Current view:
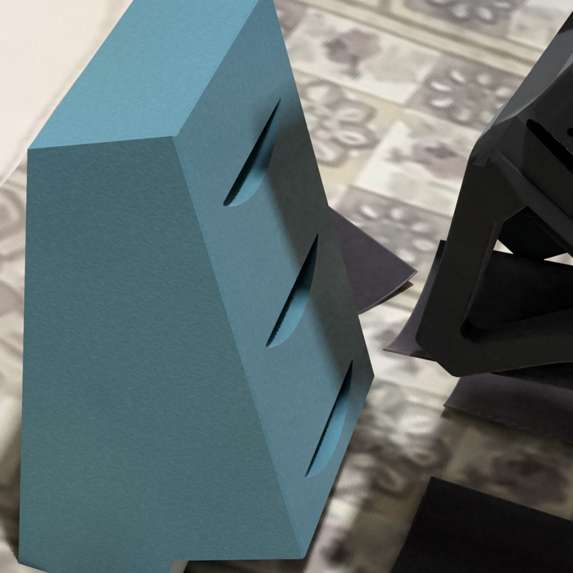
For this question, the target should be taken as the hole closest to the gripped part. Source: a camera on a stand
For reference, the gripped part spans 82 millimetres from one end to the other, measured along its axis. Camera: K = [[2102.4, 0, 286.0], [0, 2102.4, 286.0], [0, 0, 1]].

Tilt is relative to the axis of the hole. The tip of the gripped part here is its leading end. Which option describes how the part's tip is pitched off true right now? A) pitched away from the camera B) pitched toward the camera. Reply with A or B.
B
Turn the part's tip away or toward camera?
away
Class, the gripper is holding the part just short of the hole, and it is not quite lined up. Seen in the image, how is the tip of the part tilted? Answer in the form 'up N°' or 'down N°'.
up 15°
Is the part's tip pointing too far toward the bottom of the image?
No
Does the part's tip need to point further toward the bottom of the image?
Yes
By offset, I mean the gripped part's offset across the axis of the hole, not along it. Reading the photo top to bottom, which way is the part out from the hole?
Toward the bottom
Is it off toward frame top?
No
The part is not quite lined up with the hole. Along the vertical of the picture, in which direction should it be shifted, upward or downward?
Upward
